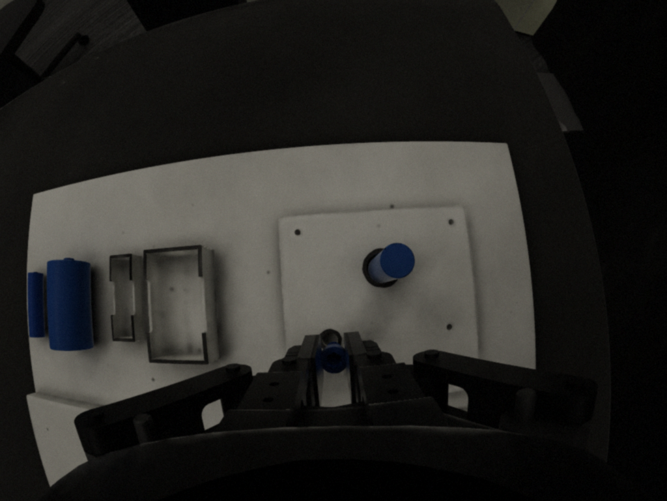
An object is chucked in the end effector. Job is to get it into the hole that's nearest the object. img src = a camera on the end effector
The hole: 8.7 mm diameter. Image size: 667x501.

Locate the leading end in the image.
(333, 349)
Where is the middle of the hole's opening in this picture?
(330, 340)
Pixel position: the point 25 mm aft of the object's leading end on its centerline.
(334, 359)
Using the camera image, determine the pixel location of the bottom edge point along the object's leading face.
(333, 356)
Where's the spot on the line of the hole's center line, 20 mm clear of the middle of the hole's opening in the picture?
(330, 345)
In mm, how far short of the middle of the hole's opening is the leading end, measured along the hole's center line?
Unclear when looking along the axis: about 0 to 13 mm. A look from the side would help.
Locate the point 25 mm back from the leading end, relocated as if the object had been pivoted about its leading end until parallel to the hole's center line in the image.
(334, 357)
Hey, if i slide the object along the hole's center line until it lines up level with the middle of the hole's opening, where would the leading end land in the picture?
(333, 346)
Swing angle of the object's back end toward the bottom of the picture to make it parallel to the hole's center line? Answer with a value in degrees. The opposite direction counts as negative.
-1
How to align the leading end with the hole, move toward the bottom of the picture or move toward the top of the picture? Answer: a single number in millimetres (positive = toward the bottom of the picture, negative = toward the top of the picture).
-3.4
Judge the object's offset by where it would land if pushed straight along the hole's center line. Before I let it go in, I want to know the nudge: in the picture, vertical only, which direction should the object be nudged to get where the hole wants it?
Up
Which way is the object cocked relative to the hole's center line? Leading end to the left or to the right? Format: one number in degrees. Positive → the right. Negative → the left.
0
